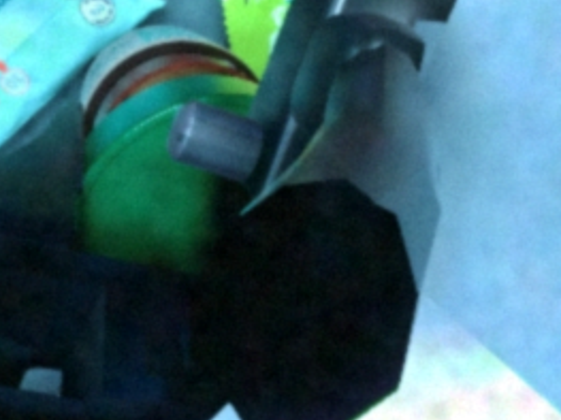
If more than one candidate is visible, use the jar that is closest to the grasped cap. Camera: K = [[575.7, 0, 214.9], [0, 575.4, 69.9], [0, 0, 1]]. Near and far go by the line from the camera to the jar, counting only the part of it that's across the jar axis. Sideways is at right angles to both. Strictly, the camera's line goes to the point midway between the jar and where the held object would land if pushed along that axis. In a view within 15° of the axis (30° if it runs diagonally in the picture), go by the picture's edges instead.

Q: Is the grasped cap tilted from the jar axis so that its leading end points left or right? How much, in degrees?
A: 0 deg
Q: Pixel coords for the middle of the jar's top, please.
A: (193, 158)
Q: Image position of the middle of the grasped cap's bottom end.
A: (203, 212)
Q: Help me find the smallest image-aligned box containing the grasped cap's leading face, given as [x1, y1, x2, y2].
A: [58, 74, 333, 340]
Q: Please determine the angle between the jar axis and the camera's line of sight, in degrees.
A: 21
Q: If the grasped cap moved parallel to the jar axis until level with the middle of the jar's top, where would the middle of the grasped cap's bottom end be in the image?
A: (179, 164)
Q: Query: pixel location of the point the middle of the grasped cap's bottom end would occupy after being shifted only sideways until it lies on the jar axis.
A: (220, 205)
